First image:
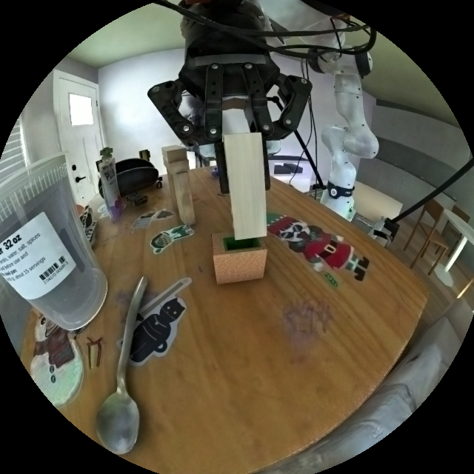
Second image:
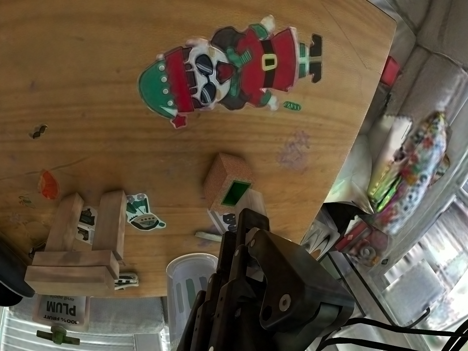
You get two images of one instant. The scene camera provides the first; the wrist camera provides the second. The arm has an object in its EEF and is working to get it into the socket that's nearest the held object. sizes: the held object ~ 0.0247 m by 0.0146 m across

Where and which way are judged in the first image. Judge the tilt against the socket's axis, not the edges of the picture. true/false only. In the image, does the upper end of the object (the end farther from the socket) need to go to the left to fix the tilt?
false
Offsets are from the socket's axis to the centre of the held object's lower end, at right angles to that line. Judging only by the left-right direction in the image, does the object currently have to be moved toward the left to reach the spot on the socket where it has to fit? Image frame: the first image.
Yes
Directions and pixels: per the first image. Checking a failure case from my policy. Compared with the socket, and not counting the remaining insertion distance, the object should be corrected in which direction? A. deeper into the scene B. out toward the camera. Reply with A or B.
A
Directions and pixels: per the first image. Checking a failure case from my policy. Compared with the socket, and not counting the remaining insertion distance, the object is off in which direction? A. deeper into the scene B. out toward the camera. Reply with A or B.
B
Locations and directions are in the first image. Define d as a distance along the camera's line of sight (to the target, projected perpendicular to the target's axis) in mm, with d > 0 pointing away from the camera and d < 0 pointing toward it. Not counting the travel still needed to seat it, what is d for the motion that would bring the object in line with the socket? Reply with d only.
4.6
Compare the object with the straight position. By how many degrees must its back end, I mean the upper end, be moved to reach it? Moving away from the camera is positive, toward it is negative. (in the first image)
-10°
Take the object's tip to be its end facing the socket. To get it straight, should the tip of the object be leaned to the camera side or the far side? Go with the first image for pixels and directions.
Lean it 10° to the far side.
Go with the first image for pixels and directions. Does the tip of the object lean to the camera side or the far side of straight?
It leans to the camera side, by 10°.
